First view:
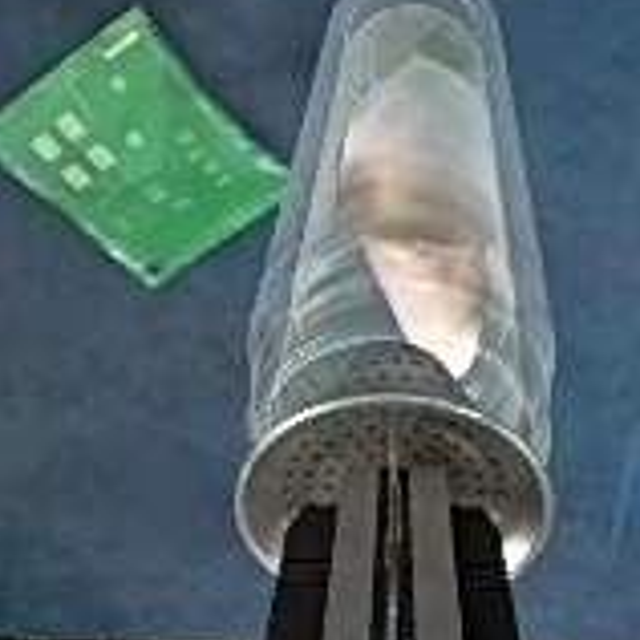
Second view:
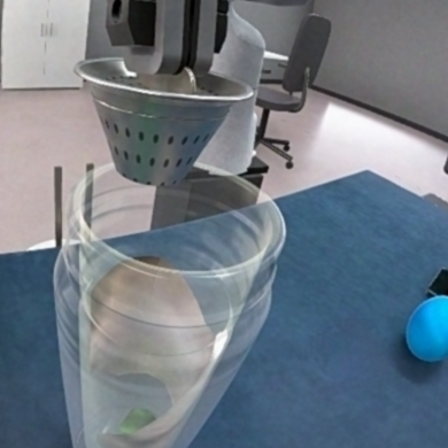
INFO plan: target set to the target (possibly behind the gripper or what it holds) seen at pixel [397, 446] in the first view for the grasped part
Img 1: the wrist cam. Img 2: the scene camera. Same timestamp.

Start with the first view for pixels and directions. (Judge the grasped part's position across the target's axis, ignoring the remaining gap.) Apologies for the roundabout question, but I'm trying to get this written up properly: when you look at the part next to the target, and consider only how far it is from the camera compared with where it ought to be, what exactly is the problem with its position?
It's too close to the camera
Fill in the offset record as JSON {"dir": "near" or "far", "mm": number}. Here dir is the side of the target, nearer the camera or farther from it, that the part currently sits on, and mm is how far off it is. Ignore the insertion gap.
{"dir": "near", "mm": 15.6}
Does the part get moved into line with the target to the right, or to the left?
right
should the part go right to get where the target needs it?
yes
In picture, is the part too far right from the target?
No
